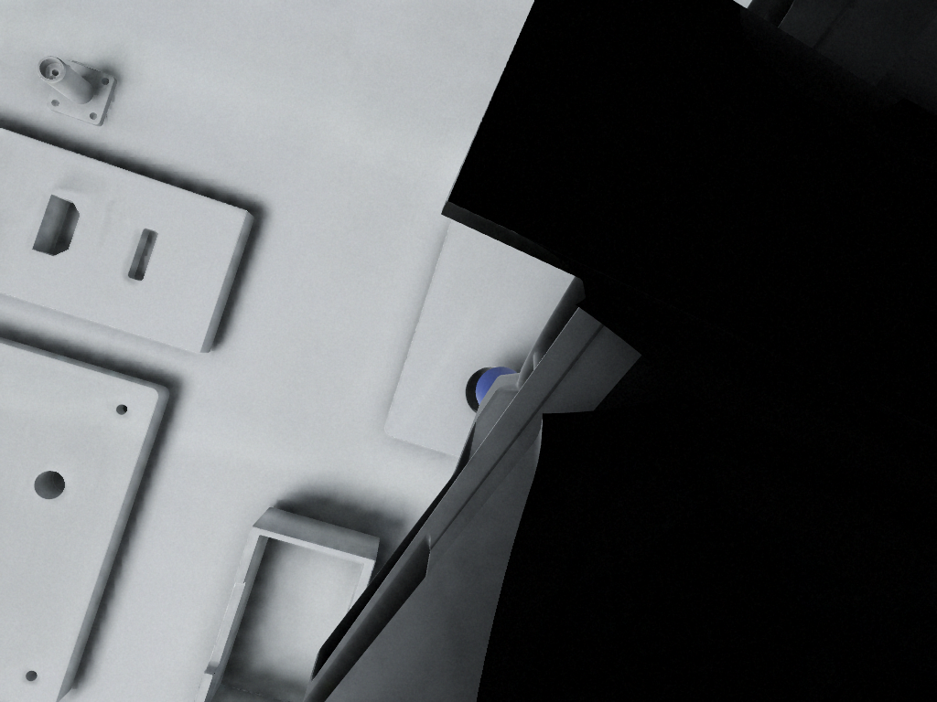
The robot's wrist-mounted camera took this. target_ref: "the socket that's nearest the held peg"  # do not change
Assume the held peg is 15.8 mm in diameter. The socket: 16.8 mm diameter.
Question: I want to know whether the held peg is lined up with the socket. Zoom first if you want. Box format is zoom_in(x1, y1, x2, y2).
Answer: zoom_in(440, 330, 550, 440)
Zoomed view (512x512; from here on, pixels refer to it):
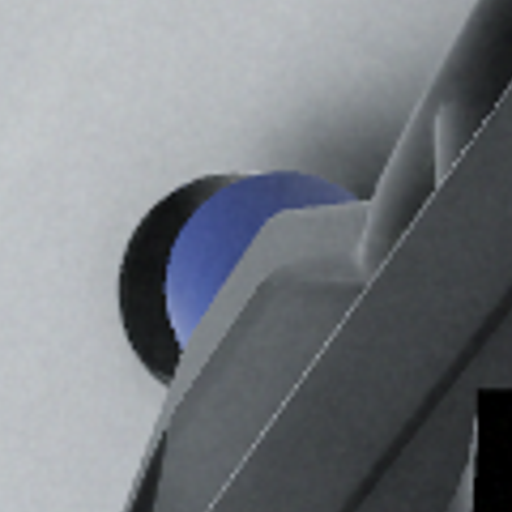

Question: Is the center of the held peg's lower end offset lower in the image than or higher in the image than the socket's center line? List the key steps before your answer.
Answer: Leading end at (279, 283), socket at (237, 290)
Gap along the axis ≈ 10.6 mm
Pushed straight in, it lands at (255, 271)
Its miss has a component of 18.7 px toward the top of the picture
Scale that way ≈ 13.74 px/mm
Offset = 18.7 / 13.74 = 1.4 mm
Answer: higher

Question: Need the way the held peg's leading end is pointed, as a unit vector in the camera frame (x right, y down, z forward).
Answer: [-0.11, -0.18, 0.98]

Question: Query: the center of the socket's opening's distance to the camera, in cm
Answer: 18.1 cm

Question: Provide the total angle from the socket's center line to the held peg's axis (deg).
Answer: 10 degrees
